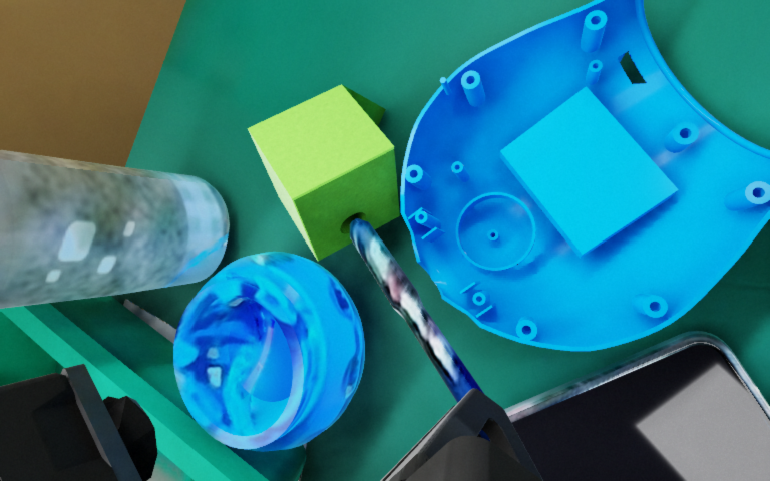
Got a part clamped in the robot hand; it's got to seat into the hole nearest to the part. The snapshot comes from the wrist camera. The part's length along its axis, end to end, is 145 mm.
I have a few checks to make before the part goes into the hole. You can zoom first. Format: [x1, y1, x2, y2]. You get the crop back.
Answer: [290, 170, 410, 290]
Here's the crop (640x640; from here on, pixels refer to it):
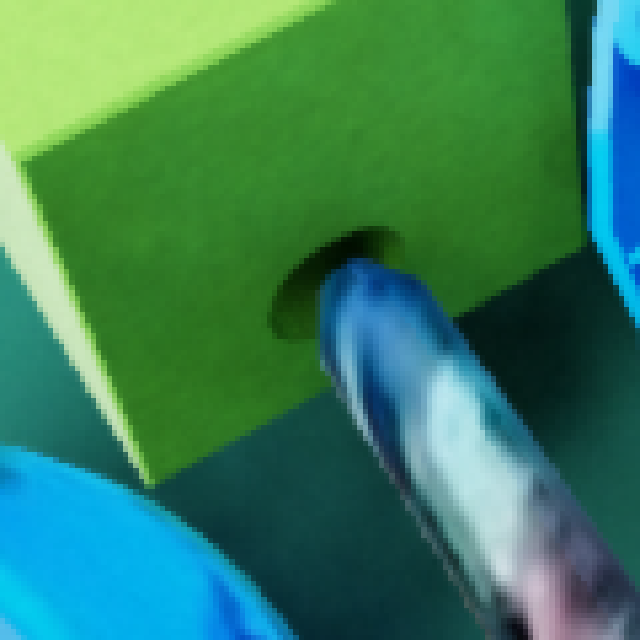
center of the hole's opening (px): (337, 284)
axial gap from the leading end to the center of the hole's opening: 2.6 mm
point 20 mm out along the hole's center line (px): (442, 438)

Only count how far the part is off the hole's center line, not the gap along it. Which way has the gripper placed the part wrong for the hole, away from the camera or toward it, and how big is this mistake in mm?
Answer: Toward the camera, 3.8 mm.

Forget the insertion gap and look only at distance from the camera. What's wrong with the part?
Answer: Too close to the camera.
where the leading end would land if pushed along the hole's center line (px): (332, 262)
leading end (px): (345, 281)
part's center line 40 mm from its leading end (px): (552, 595)

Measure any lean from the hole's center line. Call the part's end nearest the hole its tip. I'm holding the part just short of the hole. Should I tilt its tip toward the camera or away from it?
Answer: Toward the camera.

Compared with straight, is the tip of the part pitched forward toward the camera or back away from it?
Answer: The tip is pitched back away from the camera.
